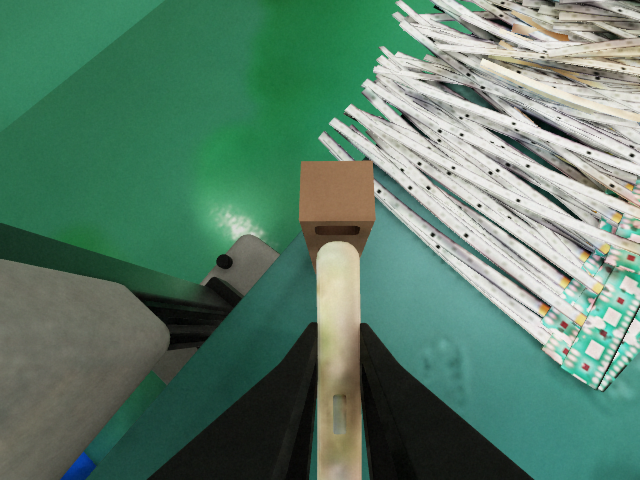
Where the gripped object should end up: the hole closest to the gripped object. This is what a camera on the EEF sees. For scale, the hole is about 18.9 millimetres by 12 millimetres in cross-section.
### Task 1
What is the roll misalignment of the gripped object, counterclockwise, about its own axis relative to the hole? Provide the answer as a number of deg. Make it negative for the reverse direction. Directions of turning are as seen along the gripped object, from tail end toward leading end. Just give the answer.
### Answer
-2
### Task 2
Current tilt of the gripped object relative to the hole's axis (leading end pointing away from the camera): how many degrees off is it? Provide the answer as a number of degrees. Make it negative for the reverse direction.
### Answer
-15
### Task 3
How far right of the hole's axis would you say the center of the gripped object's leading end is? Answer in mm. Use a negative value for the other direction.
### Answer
+0.2
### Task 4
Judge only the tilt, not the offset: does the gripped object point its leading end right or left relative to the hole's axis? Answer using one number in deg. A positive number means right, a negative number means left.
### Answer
0
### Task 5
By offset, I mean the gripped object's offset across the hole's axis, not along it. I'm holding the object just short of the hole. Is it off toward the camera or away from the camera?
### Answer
It's off toward the camera.
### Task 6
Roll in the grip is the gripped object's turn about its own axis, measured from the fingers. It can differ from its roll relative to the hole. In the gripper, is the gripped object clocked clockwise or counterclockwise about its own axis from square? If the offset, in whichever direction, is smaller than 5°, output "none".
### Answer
none
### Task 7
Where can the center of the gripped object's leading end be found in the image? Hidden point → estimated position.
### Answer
(337, 241)
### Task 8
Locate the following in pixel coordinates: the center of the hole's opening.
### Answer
(337, 230)
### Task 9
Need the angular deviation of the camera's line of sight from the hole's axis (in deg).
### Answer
71°
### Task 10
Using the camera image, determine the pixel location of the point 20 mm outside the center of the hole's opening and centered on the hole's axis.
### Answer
(337, 277)
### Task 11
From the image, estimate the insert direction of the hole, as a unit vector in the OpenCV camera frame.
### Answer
[0.01, -0.95, 0.30]
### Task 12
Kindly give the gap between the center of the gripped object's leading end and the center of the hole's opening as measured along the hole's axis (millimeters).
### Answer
6.4 mm
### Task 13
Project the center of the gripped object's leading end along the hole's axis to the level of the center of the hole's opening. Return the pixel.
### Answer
(337, 226)
